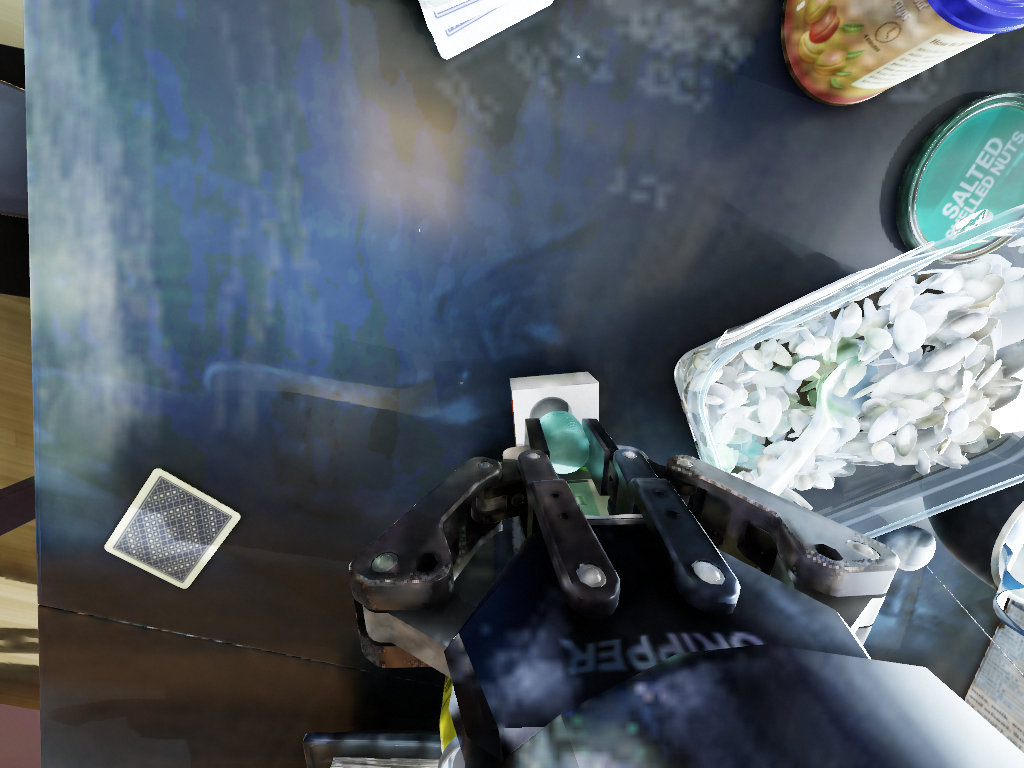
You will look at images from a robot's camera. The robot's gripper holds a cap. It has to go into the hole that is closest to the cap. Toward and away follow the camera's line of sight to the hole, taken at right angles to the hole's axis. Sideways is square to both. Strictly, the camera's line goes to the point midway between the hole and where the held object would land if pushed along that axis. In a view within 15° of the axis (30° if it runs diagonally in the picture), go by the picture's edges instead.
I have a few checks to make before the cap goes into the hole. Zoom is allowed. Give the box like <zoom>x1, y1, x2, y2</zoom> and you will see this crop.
<zoom>500, 370, 600, 470</zoom>
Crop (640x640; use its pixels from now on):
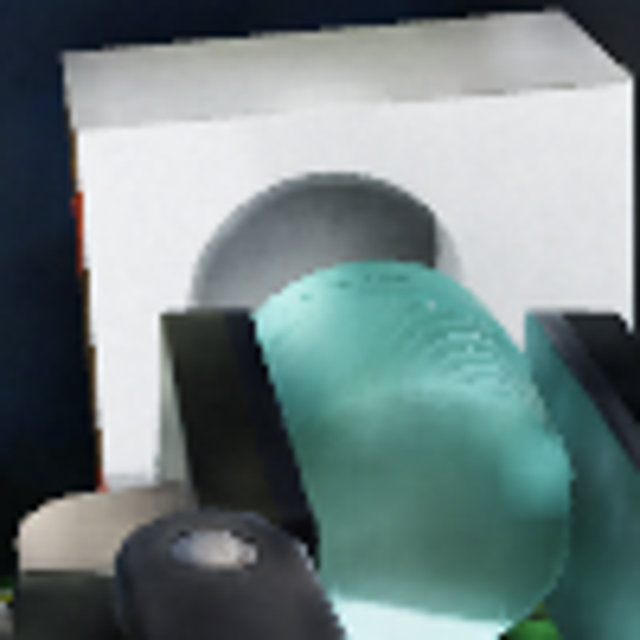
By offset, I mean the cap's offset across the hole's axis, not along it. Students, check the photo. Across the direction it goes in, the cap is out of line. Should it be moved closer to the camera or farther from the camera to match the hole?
Farther
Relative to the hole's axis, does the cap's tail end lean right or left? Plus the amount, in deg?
Left, 2°
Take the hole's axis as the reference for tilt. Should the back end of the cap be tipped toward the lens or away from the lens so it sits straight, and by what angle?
Toward the lens, 5°
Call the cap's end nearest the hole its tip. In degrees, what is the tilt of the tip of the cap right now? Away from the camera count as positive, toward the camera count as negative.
-5°
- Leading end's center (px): (368, 392)
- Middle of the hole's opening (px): (327, 304)
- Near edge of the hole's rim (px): (276, 182)
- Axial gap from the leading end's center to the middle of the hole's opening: 23.0 mm
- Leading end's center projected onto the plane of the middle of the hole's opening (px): (325, 288)
